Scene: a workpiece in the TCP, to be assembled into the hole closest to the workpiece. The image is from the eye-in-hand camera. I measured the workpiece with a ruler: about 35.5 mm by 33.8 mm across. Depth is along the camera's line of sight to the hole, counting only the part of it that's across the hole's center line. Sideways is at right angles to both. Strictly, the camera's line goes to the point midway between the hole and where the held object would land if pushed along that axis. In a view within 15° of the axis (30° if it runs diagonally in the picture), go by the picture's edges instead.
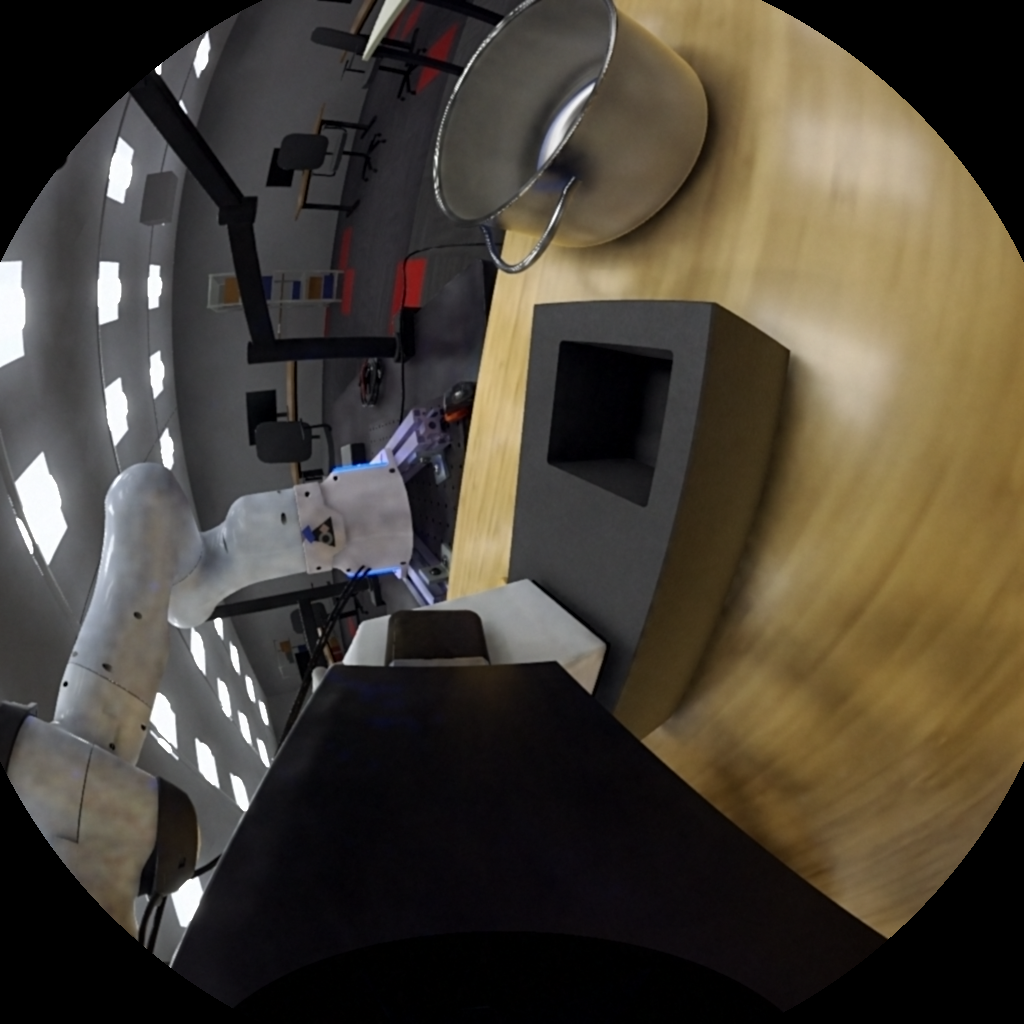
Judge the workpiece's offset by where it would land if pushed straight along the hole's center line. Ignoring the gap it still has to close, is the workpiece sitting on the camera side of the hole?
Yes
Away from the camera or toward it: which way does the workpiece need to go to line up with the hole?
away
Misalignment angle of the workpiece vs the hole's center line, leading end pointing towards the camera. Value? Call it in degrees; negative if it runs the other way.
0
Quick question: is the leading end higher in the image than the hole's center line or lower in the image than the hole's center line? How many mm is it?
Higher, 0.2 mm
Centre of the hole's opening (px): (559, 651)
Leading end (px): (555, 652)
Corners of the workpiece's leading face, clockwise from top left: (527, 576), (608, 644), (582, 725), (516, 657)
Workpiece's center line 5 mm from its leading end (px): (541, 658)
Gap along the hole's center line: 4.6 mm
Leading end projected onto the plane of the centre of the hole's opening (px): (566, 647)
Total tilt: 0 degrees
